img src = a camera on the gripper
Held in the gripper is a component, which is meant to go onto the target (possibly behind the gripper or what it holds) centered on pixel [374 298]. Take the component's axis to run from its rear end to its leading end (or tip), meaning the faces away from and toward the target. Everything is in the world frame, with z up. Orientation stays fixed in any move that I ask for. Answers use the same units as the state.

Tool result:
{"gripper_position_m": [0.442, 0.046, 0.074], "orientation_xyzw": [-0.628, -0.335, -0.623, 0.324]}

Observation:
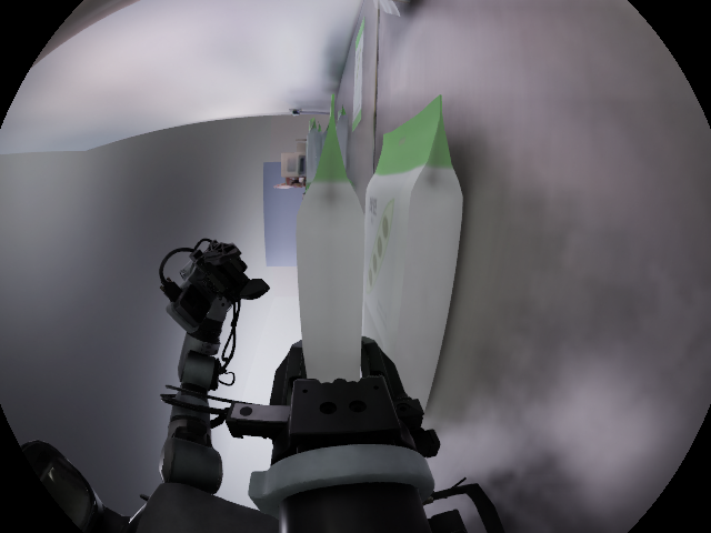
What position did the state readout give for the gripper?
[0.442, 0.046, 0.074]

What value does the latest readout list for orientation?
[-0.628, -0.335, -0.623, 0.324]
